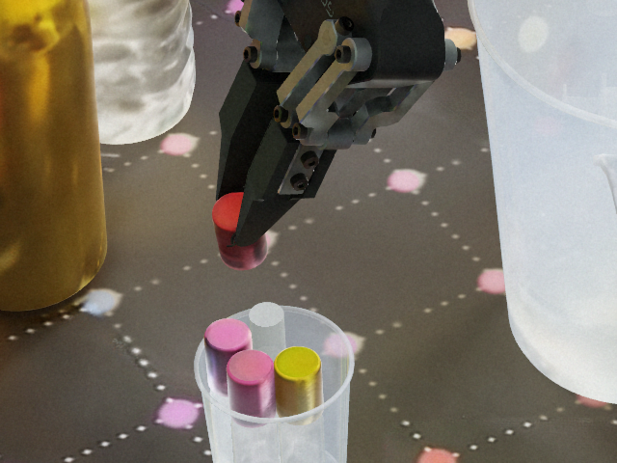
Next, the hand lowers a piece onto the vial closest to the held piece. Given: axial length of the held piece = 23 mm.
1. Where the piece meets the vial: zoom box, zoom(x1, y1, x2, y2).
zoom(130, 120, 360, 350)
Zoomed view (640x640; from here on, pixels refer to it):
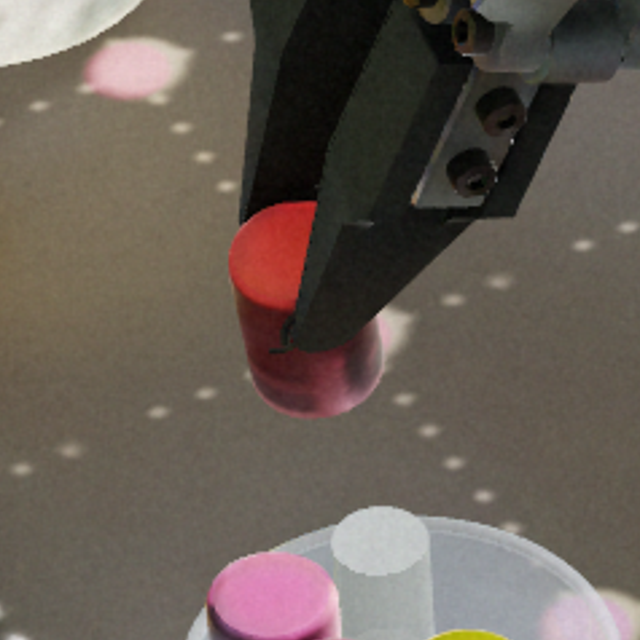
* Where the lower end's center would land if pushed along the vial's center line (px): (331, 554)
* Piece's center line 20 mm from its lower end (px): (297, 267)
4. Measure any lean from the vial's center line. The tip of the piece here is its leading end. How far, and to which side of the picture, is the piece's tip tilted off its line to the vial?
4.8° to the right
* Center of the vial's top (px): (380, 540)
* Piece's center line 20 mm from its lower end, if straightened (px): (309, 246)
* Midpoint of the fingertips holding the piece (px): (286, 303)
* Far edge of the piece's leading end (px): (313, 311)
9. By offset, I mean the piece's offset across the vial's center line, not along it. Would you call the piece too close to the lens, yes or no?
Yes
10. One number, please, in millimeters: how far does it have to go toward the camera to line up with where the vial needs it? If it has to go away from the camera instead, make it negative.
-1.9 mm
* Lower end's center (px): (317, 364)
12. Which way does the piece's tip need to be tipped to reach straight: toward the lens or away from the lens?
Toward the lens, by 9.7°.
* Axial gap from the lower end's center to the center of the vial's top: 33.5 mm
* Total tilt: 10.9 deg
